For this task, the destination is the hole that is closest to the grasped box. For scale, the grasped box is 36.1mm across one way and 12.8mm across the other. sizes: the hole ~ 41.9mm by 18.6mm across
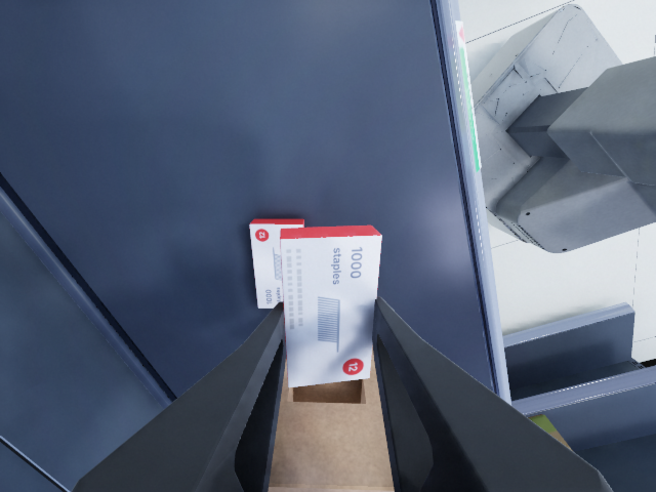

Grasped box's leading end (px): [327, 371]
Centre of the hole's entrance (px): [326, 387]
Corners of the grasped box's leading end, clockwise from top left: [287, 365], [362, 357], [370, 378], [288, 388]
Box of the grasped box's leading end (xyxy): [287, 357, 370, 388]
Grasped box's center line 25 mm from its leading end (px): [328, 326]
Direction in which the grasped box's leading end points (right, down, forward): [-0.01, 0.93, 0.36]
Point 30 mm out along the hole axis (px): [327, 344]
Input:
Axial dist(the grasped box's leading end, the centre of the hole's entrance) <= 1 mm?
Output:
No
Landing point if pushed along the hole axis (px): [326, 418]
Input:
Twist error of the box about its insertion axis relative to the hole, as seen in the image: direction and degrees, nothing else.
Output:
counterclockwise 10°
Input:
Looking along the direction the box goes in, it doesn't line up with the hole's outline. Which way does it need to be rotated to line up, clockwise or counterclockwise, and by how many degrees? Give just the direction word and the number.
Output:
clockwise 10
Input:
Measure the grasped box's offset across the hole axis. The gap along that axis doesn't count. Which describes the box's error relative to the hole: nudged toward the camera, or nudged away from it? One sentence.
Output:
It's nudged toward the camera.
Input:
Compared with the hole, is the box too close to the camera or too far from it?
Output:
Too close
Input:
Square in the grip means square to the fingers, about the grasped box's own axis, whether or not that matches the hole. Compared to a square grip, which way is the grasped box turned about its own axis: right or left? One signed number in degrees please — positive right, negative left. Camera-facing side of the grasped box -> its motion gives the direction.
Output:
8
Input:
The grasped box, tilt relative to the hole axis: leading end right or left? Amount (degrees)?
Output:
0°
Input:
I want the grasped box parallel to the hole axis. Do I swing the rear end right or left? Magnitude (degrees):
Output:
0°
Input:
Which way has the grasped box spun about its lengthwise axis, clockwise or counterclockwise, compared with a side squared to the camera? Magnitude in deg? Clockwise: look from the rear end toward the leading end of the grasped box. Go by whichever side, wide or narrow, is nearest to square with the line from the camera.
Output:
9° counterclockwise
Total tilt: 1°
